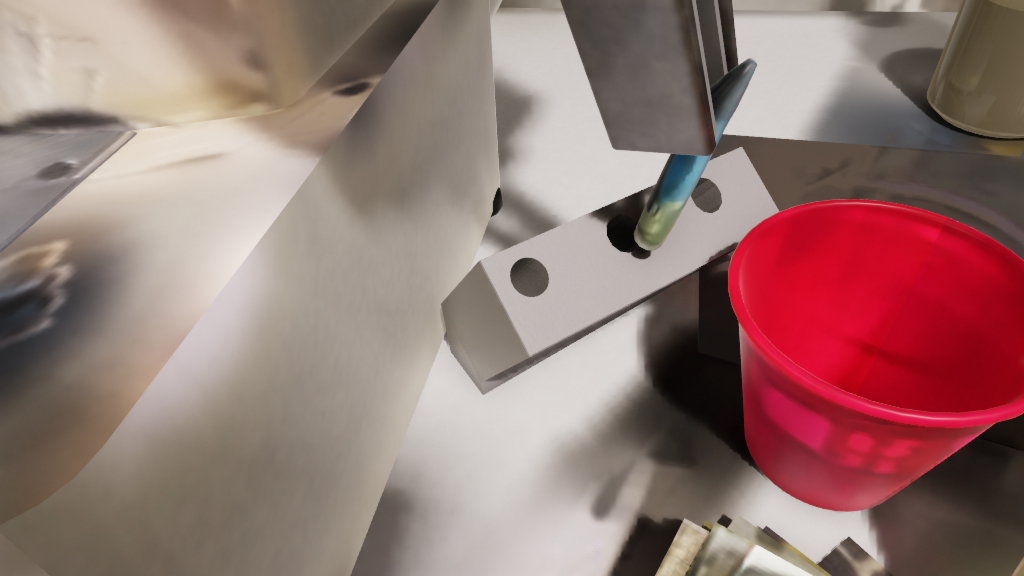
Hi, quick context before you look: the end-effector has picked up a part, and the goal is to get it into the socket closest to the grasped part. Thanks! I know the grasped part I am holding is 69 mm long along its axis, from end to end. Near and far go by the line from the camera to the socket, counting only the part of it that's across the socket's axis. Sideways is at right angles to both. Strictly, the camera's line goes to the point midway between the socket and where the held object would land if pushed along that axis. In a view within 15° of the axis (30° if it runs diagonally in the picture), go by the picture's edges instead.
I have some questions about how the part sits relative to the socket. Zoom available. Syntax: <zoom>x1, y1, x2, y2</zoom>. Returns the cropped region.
<zoom>570, 130, 770, 330</zoom>
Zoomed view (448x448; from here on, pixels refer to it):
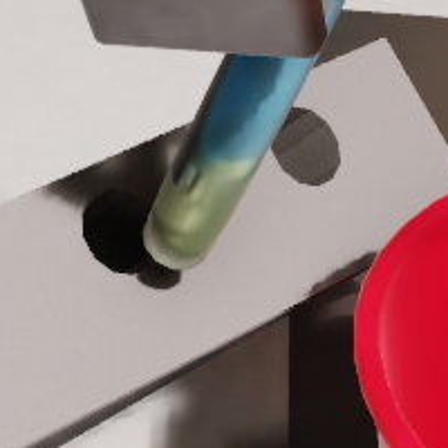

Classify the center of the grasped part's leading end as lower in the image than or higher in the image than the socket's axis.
Lower

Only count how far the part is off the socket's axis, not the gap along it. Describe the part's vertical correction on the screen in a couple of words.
Move it up

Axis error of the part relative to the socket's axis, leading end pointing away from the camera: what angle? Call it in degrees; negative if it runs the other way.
2.4

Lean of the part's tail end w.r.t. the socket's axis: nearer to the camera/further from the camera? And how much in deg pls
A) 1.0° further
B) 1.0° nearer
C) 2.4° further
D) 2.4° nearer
D

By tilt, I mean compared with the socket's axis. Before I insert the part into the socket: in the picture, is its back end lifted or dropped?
Lifted

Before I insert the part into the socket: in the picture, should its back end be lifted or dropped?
Dropped

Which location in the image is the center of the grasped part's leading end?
[175, 241]

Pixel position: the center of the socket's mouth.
[121, 231]

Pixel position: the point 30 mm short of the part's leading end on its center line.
[246, 105]

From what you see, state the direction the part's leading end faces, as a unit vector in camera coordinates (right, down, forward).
[-0.11, 0.48, 0.87]

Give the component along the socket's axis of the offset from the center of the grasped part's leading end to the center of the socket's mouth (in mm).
9 mm

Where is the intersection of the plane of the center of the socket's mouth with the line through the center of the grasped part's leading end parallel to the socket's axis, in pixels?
[144, 261]
